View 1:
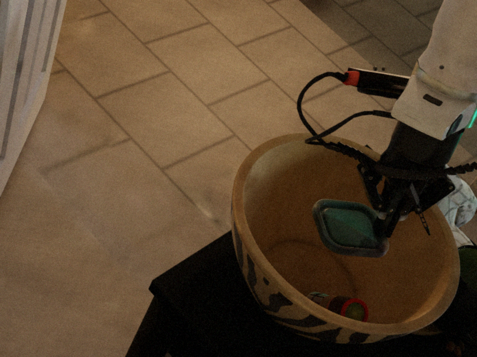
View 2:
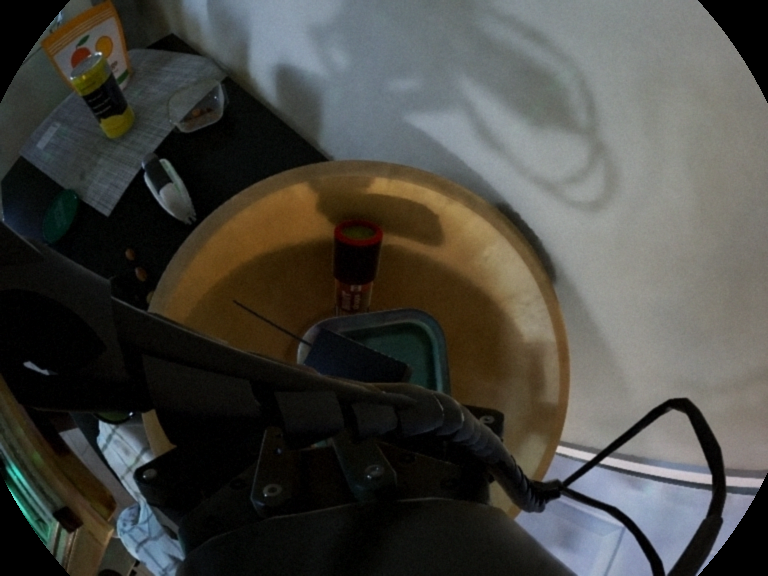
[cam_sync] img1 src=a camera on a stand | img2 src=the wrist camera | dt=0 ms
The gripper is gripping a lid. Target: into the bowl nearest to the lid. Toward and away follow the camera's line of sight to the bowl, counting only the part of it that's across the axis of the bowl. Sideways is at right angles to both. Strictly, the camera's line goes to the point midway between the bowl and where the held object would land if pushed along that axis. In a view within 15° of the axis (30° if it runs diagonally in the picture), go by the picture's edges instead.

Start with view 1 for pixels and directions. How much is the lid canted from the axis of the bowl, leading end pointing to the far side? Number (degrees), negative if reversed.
-5
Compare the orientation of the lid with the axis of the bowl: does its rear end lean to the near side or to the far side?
far side
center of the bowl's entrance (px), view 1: (330, 251)
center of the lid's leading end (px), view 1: (349, 229)
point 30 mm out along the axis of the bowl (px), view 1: (339, 238)
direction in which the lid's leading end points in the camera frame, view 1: [-0.29, 0.73, 0.62]
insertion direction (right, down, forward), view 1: [-0.33, 0.63, 0.70]
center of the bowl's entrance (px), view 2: (367, 379)
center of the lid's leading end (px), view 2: (378, 386)
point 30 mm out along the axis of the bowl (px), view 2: (376, 383)
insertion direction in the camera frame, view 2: [-0.25, 0.22, 0.94]
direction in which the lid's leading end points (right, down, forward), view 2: [-0.28, 0.09, 0.96]
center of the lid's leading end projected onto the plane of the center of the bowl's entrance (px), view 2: (363, 379)
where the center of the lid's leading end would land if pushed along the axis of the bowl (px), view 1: (332, 252)
